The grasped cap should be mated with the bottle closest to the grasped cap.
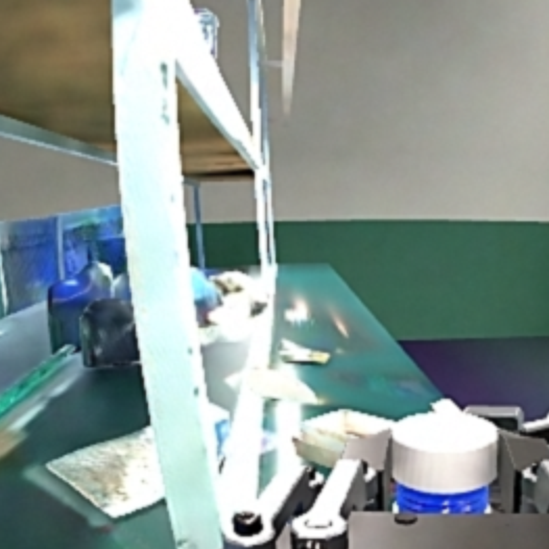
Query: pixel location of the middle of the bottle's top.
(442, 476)
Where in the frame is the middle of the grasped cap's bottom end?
(443, 470)
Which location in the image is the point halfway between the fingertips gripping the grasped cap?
(443, 435)
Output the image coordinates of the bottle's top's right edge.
(486, 477)
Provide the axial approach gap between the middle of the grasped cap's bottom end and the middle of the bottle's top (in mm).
3.0
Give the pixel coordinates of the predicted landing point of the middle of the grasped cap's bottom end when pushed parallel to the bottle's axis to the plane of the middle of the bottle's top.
(443, 478)
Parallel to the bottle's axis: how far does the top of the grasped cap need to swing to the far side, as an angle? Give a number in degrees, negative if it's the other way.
+1.7
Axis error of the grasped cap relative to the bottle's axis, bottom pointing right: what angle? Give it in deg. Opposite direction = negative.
-0.1
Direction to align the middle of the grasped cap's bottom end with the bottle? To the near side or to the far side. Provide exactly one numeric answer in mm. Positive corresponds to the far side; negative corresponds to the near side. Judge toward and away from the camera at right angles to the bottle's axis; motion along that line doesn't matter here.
+1.7
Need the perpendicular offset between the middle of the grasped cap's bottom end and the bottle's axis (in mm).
1.7
